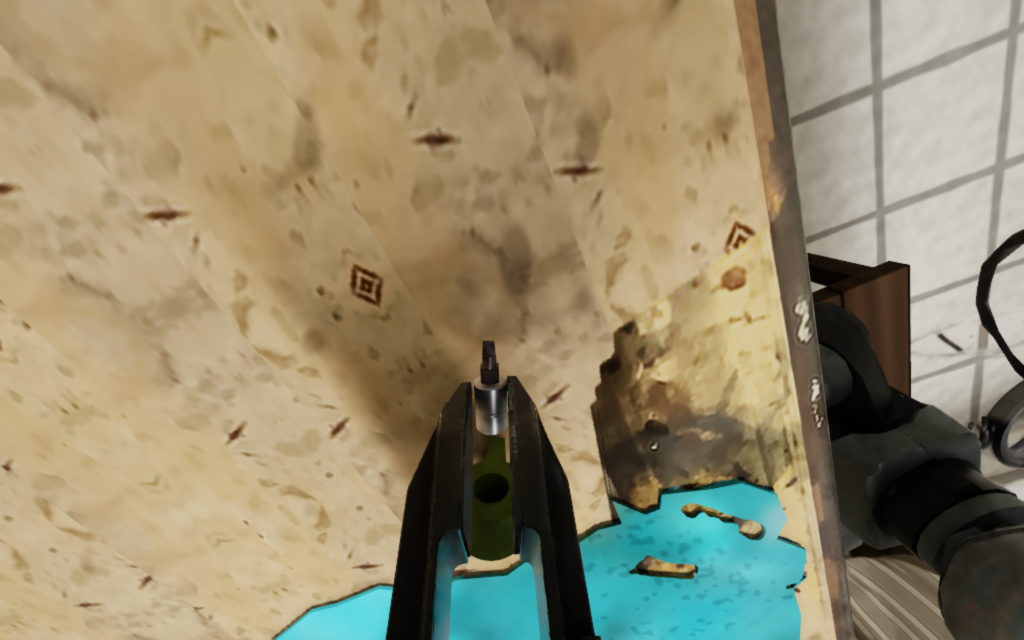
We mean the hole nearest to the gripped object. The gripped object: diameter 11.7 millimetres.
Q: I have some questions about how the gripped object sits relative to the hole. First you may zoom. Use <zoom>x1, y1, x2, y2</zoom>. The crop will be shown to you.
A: <zoom>360, 260, 670, 570</zoom>
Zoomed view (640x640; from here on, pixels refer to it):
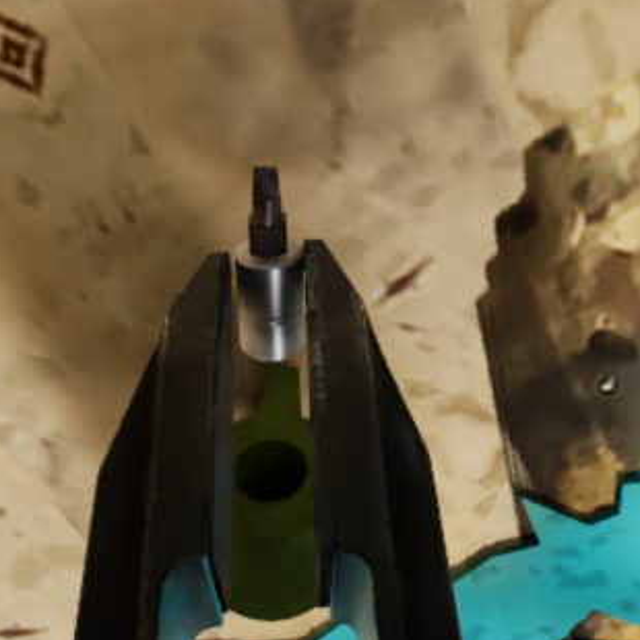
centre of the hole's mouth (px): [270, 469]
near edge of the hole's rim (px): [272, 501]
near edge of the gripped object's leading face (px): [274, 363]
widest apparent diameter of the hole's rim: 76 px
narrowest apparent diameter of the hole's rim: 61 px
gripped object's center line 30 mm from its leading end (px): [266, 194]
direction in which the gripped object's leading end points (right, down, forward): [0.02, 0.93, 0.35]
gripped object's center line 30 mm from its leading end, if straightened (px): [265, 195]
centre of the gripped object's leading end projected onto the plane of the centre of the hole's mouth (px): [280, 481]
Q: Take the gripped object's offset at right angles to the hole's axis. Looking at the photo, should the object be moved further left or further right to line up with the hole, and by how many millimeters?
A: Further left, 1.7 mm
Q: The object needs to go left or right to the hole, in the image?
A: Left
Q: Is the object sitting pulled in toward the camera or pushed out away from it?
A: Pulled in toward the camera, 3.1 mm.
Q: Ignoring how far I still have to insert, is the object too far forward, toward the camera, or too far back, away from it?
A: It's too far forward.
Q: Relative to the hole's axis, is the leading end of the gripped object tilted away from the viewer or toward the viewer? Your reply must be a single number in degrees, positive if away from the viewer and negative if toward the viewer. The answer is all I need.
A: -1
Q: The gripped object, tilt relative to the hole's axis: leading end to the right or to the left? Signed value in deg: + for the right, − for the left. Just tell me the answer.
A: 0
